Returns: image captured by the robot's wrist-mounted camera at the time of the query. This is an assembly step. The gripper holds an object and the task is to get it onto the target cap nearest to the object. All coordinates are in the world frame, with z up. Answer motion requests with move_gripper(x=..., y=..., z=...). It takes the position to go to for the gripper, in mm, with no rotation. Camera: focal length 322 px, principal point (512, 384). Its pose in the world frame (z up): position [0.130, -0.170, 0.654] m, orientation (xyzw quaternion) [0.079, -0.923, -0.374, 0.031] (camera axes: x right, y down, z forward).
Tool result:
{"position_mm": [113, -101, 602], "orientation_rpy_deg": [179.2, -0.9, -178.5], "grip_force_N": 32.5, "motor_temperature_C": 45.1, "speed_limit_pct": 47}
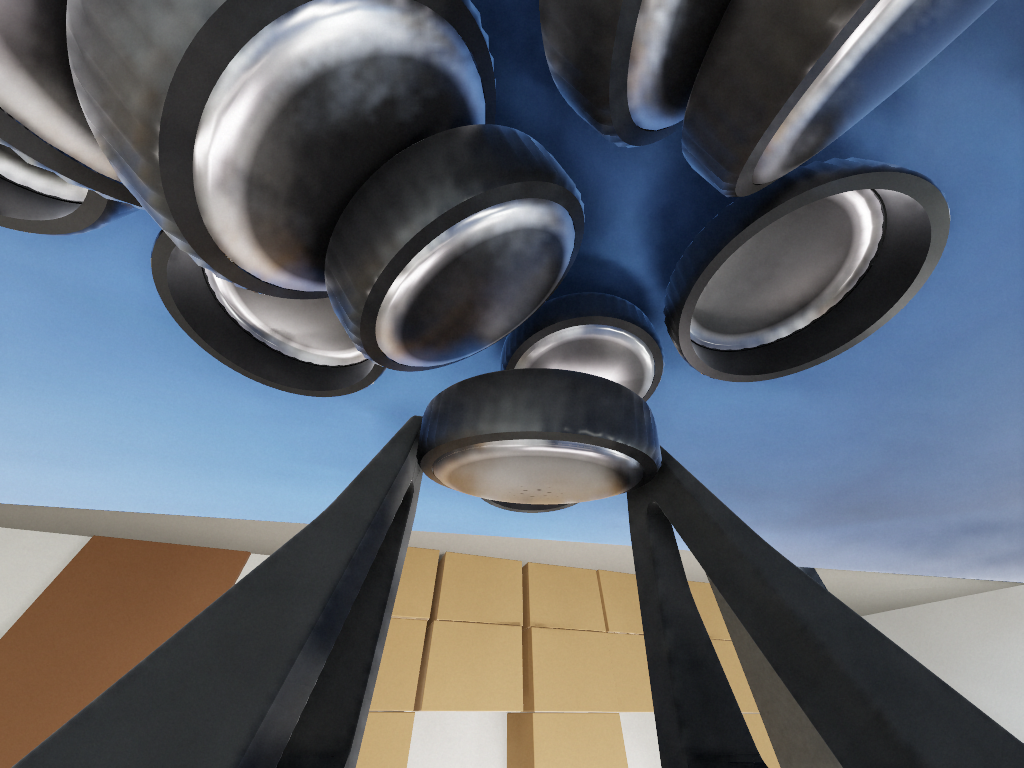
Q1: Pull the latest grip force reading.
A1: 32.5 N

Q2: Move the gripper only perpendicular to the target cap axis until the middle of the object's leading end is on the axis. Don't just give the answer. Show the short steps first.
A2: Now at [113, -101, 602]
Move by [-20, 8, 0]
x: 113 - 20 = 93
y: -101 + 8 = -93
z: 602 + 0 = 602
So: move_gripper(x=93, y=-93, z=602)

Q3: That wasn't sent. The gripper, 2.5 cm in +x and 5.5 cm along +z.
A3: move_gripper(x=138, y=-101, z=657)
